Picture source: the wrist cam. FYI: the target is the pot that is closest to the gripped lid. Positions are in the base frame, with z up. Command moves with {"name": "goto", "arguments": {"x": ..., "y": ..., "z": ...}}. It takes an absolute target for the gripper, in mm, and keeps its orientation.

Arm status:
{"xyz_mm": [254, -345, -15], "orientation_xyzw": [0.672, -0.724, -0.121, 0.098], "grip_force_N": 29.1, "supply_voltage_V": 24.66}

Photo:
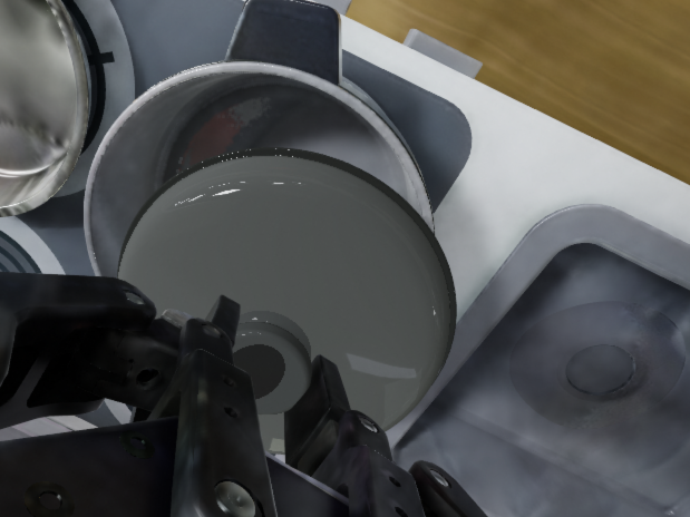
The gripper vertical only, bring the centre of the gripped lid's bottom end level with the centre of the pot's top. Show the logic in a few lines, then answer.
Now at [254, -345, -15]
Move by [0, 0, -2]
x: 254 + 0 = 254
y: -345 + 0 = -345
z: -15 - 2 = -17
So: {"name": "goto", "arguments": {"x": 254, "y": -345, "z": -17}}
